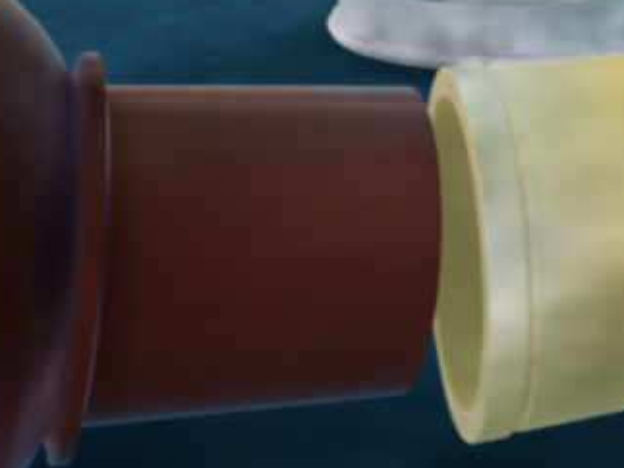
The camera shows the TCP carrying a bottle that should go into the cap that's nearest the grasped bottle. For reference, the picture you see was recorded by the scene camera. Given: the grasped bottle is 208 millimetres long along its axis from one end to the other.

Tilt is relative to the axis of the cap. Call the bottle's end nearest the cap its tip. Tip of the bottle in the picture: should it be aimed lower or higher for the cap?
higher
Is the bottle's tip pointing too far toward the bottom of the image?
Yes
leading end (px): [403, 237]
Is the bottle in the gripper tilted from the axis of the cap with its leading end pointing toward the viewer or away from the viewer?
away
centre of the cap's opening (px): [453, 251]
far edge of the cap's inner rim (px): [430, 253]
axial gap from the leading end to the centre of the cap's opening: 4 mm
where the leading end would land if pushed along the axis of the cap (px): [452, 230]
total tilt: 9°
